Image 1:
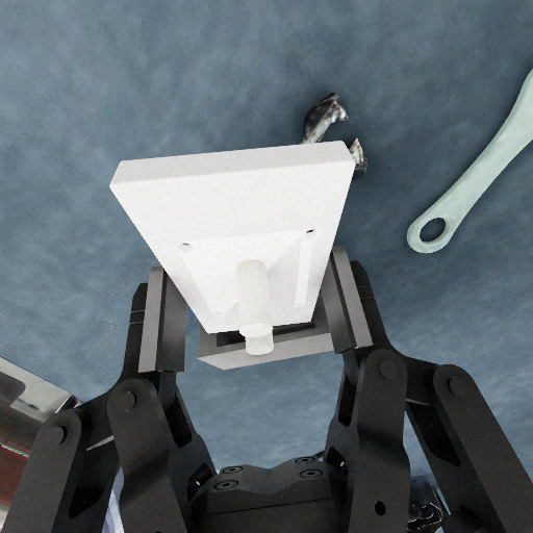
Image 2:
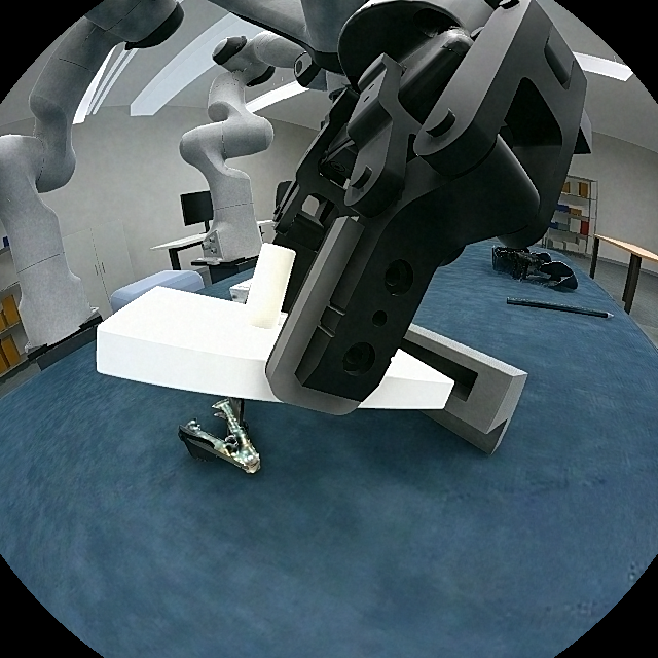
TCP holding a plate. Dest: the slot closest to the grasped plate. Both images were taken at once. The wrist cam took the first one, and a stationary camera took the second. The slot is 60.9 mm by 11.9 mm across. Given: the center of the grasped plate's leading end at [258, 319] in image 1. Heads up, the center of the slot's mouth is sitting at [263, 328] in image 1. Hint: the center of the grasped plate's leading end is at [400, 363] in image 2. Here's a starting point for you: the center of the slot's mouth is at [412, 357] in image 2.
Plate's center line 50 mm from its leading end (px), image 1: [251, 271]
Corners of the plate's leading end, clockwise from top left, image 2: [369, 330], [456, 382], [444, 409], [362, 350]
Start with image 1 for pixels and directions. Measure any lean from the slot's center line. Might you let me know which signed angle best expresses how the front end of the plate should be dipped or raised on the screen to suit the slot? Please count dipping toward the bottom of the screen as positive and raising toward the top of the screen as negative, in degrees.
-2°
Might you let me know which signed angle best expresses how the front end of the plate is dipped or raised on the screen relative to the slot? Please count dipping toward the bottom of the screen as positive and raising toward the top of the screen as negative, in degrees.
+2°
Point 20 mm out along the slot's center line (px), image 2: [383, 355]
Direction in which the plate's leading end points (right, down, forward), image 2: [0.89, 0.18, 0.43]
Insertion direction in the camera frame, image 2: [0.76, 0.11, 0.63]
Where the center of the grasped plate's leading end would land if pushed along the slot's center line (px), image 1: [262, 323]
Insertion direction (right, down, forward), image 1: [0.28, 0.53, 0.80]
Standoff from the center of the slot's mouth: 0.007 m
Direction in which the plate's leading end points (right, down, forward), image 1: [0.04, 0.58, 0.81]
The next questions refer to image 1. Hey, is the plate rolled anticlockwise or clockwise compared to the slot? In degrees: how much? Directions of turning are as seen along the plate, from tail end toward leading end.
0 degrees
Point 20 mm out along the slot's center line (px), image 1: [252, 316]
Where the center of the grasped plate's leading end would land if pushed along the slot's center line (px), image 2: [410, 363]
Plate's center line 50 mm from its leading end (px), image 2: [282, 344]
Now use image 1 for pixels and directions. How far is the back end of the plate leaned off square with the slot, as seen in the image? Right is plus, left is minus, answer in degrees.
14°
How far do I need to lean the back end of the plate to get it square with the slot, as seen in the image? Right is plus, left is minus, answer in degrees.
-14°
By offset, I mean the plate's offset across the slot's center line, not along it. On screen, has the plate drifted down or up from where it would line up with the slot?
Up
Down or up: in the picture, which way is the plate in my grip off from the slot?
up
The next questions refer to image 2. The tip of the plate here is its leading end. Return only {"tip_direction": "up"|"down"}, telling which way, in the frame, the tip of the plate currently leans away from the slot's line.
{"tip_direction": "down"}
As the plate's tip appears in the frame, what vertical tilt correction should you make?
Tip tilted up
